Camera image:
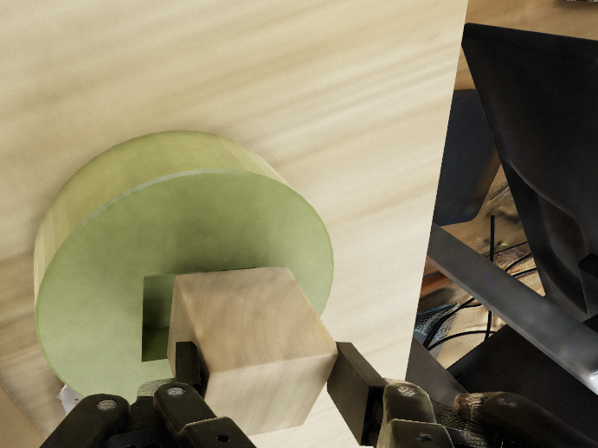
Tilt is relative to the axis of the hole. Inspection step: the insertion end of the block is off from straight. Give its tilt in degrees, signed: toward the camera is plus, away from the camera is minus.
5°
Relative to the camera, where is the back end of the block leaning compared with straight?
Away from the camera
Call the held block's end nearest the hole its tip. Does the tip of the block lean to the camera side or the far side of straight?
It leans to the camera side, by 5°.
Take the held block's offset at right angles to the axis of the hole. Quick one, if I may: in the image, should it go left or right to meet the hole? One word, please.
left
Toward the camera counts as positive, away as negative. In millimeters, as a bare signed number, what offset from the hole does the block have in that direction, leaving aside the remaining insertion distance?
1
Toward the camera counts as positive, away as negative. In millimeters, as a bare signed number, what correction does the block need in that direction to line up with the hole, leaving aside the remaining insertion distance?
-1
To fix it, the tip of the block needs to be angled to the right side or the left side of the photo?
It needs to be angled to the left side.
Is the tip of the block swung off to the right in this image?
Yes.
